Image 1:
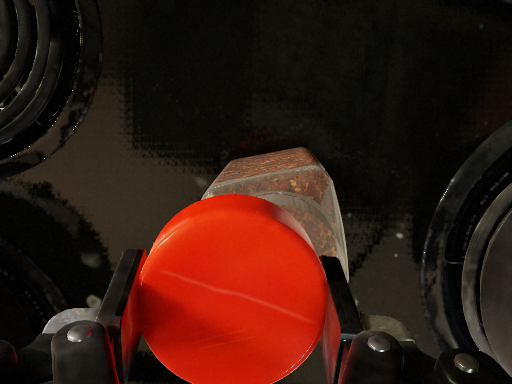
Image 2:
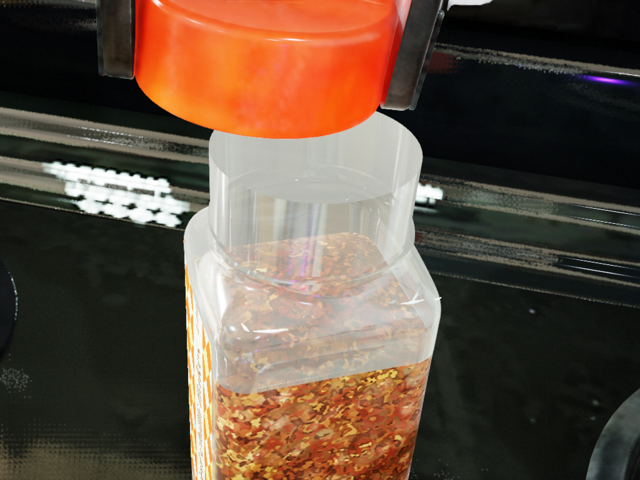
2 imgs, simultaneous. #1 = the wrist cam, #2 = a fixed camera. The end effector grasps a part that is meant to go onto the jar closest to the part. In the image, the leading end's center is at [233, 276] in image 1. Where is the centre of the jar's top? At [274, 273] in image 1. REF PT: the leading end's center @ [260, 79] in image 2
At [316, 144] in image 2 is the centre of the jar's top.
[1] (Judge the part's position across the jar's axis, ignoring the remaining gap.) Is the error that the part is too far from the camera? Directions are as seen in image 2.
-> Yes

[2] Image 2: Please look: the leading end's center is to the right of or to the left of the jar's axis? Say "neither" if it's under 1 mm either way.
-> Left

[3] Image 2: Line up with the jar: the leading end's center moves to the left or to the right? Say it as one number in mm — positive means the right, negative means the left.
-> 13.8

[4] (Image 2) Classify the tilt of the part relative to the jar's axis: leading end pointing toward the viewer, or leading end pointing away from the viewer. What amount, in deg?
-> Away, 1°

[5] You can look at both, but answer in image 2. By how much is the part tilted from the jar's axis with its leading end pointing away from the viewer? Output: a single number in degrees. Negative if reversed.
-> 1

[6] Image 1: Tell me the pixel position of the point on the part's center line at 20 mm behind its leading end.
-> [232, 302]

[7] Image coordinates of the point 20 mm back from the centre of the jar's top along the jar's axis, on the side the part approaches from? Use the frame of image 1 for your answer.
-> [274, 295]

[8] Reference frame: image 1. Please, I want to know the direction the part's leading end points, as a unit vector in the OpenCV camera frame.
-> [-0.03, -0.20, 0.98]

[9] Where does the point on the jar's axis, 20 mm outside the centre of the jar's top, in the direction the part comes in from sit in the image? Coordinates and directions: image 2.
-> [322, 65]

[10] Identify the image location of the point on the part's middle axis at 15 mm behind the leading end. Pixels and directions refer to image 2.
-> [267, 15]

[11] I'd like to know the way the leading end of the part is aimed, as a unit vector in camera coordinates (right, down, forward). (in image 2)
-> [-0.15, 0.80, 0.58]

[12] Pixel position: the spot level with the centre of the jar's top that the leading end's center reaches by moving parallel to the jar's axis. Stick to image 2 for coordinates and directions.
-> [258, 136]

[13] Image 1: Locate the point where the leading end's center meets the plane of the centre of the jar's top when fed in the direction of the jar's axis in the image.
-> [236, 262]

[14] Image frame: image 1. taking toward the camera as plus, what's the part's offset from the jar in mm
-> +2.3 mm

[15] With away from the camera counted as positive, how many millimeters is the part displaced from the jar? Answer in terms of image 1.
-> -2.3 mm

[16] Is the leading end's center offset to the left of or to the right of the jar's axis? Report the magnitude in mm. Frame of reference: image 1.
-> Left, 13.8 mm
